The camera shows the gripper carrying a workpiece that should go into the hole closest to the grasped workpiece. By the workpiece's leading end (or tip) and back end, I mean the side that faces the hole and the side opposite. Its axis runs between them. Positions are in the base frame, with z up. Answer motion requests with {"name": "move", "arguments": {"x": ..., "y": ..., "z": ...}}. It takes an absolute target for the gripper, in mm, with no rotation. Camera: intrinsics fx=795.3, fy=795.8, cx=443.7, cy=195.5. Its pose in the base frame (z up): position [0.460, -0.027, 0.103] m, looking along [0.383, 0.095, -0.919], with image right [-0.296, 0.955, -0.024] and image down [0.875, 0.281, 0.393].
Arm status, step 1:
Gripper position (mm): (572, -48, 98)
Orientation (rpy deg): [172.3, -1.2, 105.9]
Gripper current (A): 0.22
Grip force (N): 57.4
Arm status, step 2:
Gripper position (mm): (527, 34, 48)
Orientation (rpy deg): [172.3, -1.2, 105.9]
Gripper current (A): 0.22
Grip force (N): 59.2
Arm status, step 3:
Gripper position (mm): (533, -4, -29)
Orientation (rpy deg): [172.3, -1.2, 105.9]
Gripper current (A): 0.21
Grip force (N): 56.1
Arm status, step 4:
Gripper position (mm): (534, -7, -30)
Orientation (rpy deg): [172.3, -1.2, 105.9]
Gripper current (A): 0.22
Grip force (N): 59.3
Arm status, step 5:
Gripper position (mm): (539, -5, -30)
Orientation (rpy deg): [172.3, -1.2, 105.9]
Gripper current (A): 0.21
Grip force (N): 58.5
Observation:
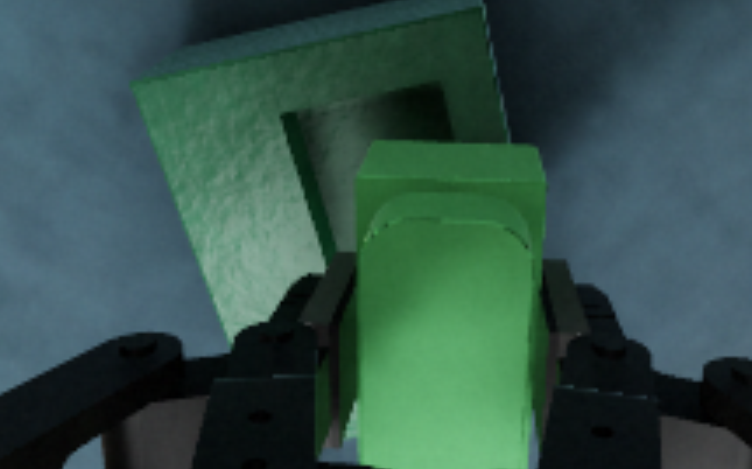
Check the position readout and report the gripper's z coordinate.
-30
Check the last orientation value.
[172.3, -1.2, 105.9]
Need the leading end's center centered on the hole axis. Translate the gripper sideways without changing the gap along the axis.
{"name": "move", "arguments": {"x": 540, "y": -18, "z": -30}}
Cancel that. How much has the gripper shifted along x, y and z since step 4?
(5, 2, 0)
